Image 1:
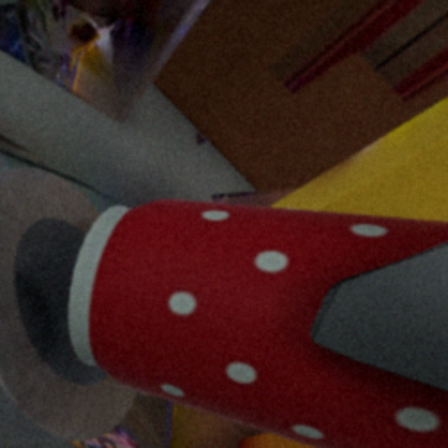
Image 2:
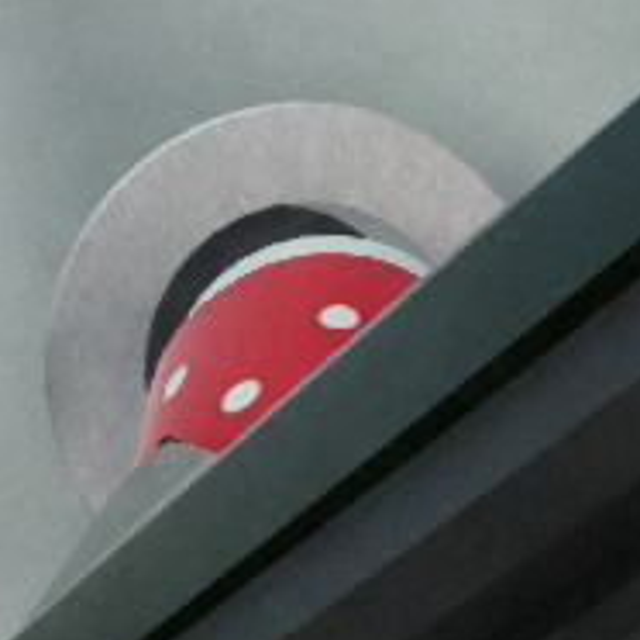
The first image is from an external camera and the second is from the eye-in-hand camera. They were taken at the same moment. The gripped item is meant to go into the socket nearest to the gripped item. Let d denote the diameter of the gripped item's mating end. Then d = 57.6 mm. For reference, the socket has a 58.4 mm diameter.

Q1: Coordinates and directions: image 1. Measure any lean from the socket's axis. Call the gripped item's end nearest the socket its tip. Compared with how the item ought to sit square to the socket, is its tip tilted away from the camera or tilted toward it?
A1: Toward it
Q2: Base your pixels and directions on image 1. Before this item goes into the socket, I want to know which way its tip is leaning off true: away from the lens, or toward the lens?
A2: Toward the lens
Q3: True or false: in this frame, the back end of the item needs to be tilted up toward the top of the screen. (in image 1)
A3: True
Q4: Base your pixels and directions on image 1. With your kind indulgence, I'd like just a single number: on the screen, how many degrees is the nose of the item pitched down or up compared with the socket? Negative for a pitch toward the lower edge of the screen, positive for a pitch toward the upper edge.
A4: +26°
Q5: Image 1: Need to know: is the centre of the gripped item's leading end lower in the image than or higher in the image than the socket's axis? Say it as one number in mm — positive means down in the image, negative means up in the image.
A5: -0.4
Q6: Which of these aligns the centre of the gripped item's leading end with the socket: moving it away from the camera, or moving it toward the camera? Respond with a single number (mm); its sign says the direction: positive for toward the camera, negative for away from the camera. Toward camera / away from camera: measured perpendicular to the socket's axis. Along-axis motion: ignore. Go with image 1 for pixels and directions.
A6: 0.9
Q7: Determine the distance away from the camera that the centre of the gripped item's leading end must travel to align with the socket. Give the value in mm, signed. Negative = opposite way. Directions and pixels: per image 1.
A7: -0.9
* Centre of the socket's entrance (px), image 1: (76, 300)
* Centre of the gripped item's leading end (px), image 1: (109, 288)
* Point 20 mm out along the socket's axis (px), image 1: (125, 284)
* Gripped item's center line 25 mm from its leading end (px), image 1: (185, 303)
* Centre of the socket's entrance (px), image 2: (310, 368)
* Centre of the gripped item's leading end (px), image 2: (329, 376)
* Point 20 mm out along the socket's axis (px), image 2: (330, 381)
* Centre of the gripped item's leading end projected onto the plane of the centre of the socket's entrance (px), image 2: (315, 368)
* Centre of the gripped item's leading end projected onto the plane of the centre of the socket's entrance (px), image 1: (77, 299)
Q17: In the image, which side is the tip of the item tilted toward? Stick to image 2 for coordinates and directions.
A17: Right
